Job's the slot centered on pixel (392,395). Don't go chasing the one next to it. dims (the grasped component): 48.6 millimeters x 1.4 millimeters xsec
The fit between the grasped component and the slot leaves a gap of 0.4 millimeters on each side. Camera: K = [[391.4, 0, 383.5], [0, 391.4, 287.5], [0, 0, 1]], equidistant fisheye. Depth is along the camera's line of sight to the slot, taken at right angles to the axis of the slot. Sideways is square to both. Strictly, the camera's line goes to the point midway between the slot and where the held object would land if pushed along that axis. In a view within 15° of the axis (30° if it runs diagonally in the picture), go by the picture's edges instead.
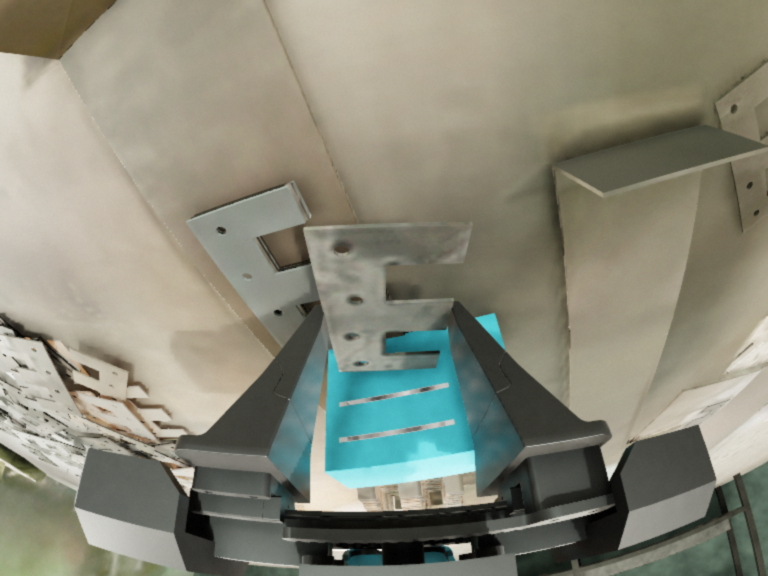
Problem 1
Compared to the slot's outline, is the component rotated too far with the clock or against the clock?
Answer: with
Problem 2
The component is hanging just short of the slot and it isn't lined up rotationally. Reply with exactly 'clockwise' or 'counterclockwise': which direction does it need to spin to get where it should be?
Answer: counterclockwise
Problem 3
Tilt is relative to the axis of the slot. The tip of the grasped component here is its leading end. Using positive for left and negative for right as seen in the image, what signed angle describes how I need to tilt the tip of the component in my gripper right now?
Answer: -10.8°
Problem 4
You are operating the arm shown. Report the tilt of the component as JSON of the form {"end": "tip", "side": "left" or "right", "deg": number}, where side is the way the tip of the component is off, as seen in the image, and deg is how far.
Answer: {"end": "tip", "side": "left", "deg": 10.8}
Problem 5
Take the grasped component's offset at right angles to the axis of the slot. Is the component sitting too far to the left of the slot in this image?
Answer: No
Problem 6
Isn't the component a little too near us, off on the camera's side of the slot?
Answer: No
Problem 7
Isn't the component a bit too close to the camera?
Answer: No
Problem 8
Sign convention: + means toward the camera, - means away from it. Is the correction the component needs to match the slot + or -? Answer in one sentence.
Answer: The correction is +.
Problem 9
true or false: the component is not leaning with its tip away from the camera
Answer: false
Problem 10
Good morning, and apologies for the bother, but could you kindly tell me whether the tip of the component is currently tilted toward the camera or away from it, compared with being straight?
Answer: Away
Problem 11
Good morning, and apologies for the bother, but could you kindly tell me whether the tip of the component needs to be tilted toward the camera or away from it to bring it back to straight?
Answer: Toward
